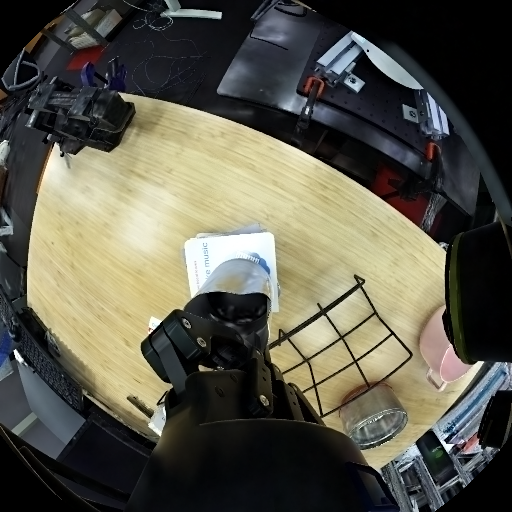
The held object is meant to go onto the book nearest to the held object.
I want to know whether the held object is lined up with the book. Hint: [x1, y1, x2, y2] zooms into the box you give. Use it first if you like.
[150, 200, 340, 390]
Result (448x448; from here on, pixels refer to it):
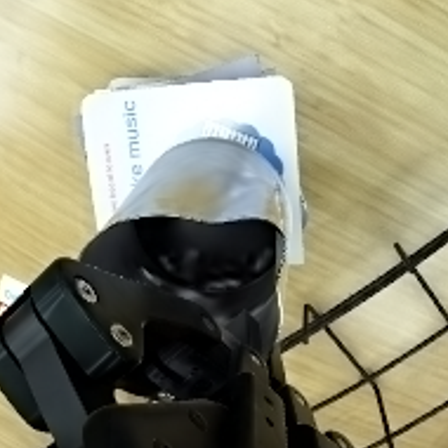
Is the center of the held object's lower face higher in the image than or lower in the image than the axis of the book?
lower
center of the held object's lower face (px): [210, 217]
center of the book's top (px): [190, 181]
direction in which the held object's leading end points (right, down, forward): [0.07, -0.17, 0.98]
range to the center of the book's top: 23.5 cm
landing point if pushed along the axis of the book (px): [211, 215]
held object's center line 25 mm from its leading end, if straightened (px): [201, 235]
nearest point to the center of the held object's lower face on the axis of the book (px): [189, 182]
